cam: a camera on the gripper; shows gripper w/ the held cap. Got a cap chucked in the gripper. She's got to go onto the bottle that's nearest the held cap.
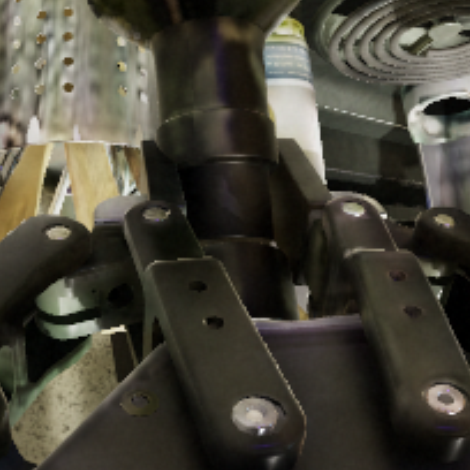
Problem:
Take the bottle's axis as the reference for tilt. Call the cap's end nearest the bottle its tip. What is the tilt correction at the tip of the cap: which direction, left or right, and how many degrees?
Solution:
Right, 3°
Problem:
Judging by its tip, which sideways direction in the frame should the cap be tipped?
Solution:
Right
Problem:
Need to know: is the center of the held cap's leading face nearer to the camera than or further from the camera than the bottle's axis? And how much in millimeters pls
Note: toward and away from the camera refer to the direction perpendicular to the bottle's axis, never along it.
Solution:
Hard to tell from this view: somewhere between 13.0 mm nearer and 3.0 mm further. A closer look or another angle would help.
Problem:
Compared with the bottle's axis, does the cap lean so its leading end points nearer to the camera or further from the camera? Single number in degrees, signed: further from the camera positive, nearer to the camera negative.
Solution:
19
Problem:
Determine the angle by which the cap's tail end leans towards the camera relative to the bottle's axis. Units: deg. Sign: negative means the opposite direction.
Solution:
19
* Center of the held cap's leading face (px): [227, 269]
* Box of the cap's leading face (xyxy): [165, 239, 290, 294]
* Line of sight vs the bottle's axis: 81°
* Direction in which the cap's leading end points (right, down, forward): [-0.02, -0.80, 0.60]
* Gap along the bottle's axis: 5.7 mm
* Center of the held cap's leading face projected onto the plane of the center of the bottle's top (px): [226, 245]
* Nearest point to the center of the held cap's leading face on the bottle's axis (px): [224, 269]
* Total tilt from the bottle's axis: 19°
